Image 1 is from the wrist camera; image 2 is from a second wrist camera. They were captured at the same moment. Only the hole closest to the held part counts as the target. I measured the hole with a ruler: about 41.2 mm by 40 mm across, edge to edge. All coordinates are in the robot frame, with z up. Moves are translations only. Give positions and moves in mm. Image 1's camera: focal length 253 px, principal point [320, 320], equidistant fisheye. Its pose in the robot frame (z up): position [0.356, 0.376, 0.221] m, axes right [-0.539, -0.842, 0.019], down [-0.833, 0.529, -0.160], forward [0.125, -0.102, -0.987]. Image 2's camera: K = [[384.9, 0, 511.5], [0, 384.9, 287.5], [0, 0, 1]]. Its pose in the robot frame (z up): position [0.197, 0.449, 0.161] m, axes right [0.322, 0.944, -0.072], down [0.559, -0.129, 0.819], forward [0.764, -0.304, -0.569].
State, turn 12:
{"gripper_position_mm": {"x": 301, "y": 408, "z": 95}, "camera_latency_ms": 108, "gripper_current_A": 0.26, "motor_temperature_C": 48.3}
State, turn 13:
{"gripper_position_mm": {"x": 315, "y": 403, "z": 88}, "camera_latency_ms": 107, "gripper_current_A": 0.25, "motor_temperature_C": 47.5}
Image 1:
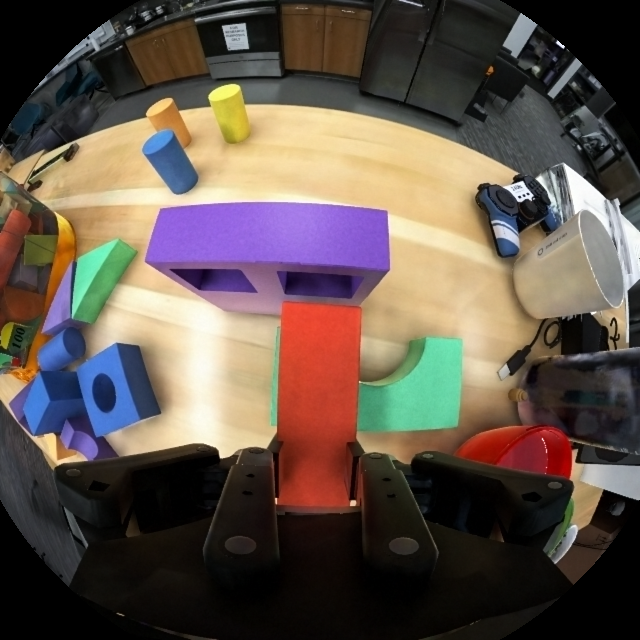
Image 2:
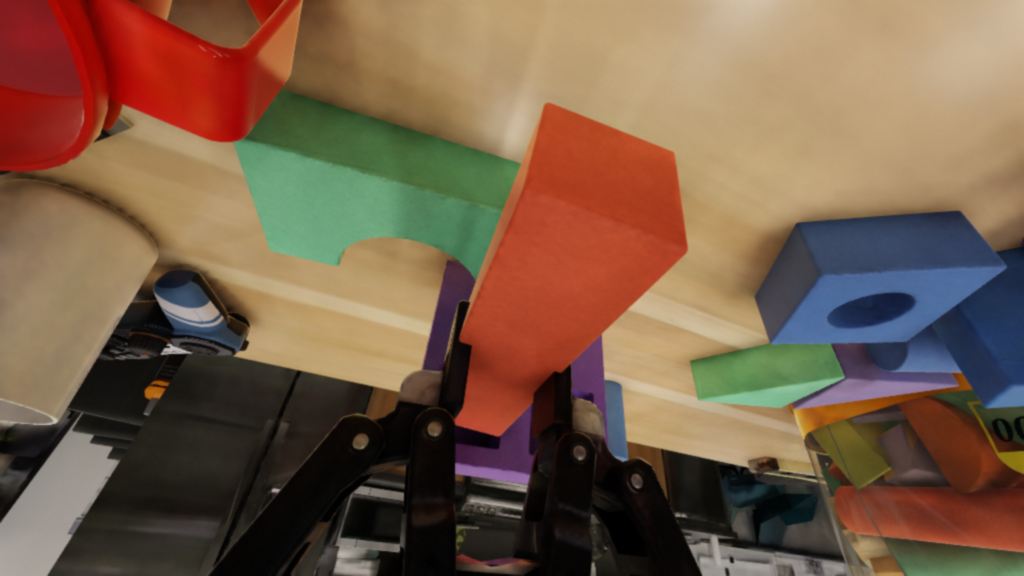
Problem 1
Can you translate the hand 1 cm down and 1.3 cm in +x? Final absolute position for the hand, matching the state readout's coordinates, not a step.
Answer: {"x": 328, "y": 403, "z": 78}
